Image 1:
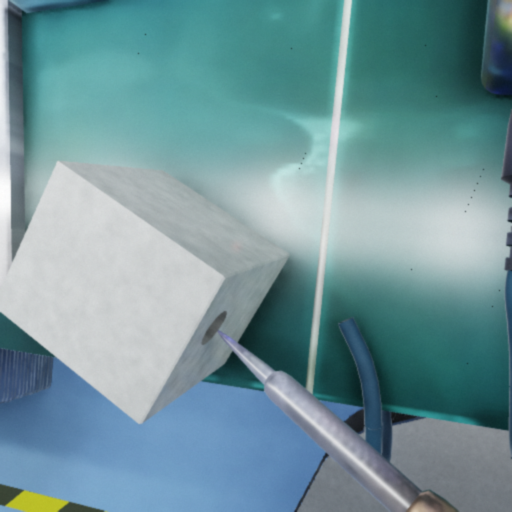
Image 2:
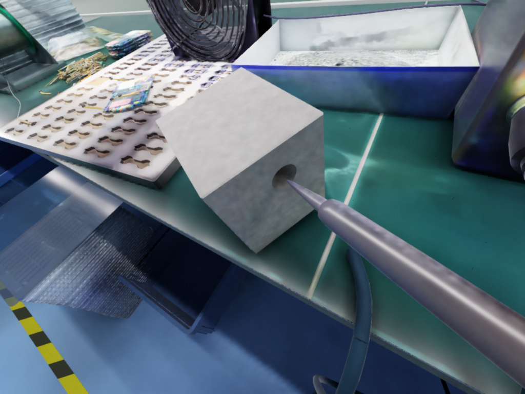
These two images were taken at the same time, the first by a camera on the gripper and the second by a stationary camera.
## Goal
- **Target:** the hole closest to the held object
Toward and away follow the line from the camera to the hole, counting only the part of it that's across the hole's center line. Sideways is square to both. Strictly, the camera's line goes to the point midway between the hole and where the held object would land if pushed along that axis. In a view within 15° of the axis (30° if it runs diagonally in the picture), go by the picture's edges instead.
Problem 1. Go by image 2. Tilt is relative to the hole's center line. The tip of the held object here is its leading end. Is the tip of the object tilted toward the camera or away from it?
away
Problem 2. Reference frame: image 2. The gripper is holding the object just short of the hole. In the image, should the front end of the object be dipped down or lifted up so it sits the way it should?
up
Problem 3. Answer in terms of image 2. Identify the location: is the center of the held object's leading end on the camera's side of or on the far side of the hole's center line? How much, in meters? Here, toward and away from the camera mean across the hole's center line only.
Far side, 0.0001 m
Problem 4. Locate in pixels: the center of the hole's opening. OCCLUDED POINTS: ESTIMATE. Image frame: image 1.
(214, 327)
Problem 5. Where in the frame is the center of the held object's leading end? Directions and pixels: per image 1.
(218, 330)
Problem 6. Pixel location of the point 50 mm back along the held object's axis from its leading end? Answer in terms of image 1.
(356, 456)
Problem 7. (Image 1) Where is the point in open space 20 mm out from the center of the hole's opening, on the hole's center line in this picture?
(271, 369)
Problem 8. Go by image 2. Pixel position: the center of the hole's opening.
(284, 177)
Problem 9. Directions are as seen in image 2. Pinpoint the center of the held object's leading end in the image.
(286, 179)
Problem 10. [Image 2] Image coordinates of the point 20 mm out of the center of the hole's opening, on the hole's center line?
(321, 212)
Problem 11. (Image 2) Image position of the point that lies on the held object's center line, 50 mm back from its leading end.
(428, 282)
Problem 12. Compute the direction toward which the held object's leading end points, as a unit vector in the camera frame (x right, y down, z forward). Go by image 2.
[-0.46, -0.46, 0.76]
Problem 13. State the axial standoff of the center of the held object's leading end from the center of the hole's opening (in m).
0.0013 m
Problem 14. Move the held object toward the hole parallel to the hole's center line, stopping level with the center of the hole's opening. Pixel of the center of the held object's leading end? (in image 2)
(284, 177)
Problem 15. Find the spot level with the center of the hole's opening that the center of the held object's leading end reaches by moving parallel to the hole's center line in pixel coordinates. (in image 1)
(214, 328)
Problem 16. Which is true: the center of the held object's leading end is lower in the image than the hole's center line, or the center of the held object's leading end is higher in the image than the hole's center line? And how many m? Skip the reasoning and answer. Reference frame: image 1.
Lower, 0.0001 m
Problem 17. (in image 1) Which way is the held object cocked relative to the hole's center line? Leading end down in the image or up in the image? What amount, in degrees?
Up, 5°
